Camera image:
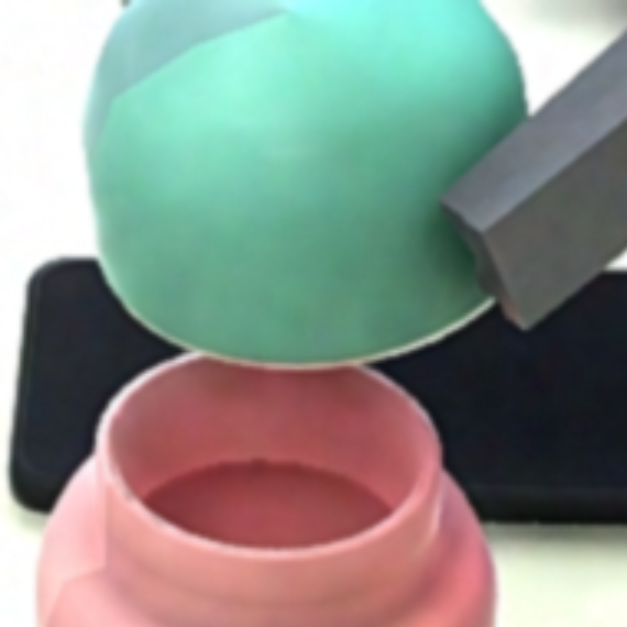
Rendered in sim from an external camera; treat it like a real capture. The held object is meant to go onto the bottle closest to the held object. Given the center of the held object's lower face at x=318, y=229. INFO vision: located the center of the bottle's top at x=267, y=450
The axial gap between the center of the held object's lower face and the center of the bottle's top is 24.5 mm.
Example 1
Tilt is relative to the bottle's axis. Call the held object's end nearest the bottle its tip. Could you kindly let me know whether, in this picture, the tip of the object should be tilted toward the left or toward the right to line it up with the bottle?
The tip should be tilted toward the left.

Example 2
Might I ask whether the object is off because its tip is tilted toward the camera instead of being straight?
No

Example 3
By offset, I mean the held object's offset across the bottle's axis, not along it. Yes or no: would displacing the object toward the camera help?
Yes
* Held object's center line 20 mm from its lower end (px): x=304, y=125
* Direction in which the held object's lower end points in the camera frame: [0.10, 0.71, 0.69]
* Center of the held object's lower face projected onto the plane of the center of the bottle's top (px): x=315, y=354
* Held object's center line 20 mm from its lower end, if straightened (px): x=321, y=122
